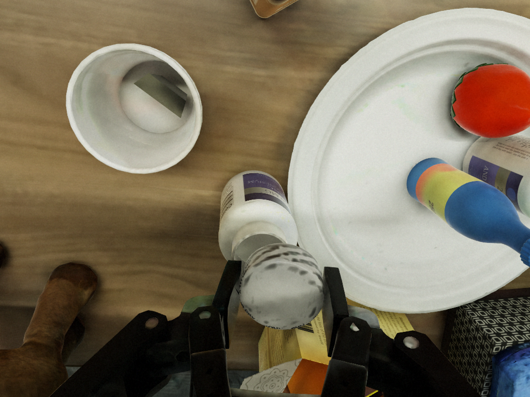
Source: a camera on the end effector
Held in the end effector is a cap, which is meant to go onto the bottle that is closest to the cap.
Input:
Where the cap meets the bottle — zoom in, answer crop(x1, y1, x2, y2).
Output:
crop(190, 160, 370, 340)
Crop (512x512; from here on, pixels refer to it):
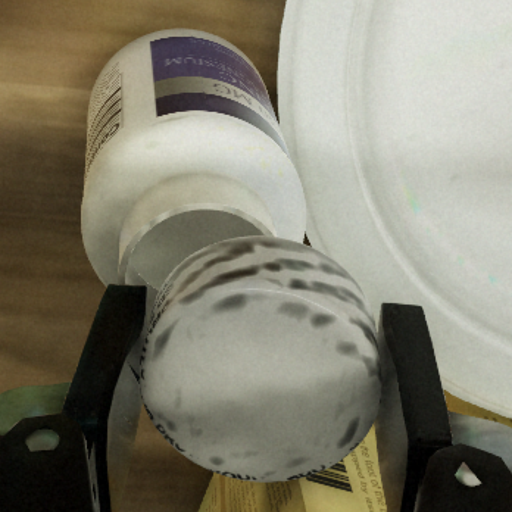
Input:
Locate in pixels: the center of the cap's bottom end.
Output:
(262, 327)
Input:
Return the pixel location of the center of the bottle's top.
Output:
(202, 278)
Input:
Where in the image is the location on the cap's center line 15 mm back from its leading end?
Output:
(258, 381)
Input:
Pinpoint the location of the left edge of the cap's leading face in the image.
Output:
(154, 337)
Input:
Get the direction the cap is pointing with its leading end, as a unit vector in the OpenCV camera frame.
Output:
[0.09, -0.38, 0.92]
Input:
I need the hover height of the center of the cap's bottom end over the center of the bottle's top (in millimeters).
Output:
12 mm
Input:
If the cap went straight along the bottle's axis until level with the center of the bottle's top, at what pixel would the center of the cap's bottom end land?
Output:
(254, 289)
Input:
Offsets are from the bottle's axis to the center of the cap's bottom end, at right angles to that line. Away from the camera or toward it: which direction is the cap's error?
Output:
Away from the camera.
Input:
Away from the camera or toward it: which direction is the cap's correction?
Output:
Toward the camera.
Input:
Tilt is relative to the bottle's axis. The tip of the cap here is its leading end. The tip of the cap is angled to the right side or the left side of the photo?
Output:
It is angled to the right side.
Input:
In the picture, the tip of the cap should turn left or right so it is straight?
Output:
left
